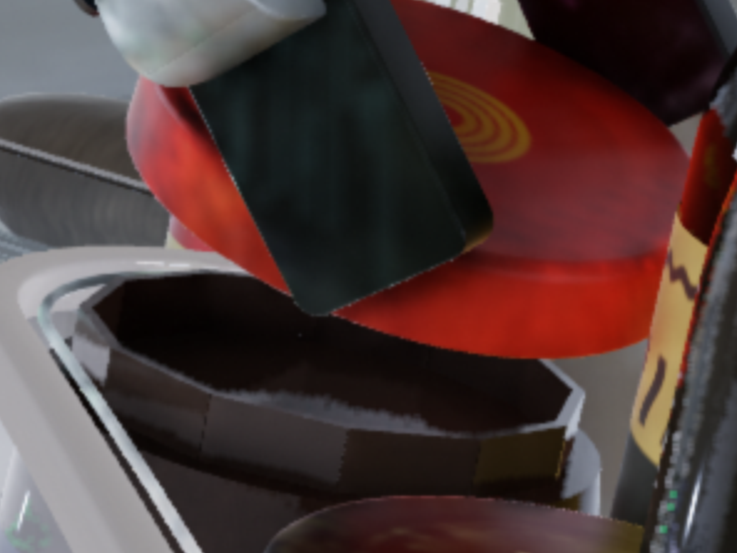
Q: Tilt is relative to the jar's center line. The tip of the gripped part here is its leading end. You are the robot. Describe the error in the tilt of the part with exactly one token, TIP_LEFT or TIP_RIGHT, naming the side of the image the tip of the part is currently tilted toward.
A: TIP_LEFT
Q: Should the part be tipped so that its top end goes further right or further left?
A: left
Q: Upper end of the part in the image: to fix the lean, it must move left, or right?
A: left
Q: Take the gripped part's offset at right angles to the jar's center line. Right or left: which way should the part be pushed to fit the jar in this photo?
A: It should be pushed to the left.
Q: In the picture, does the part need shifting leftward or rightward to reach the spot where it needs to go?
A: It needs shifting leftward.
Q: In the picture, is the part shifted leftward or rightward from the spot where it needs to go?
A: It's shifted rightward.
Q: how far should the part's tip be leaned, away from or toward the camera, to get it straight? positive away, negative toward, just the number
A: -13°
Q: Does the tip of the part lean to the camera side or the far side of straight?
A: It leans to the far side, by 13°.
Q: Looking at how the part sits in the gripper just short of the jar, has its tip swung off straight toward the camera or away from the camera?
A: Its tip has swung 13° away from the camera.
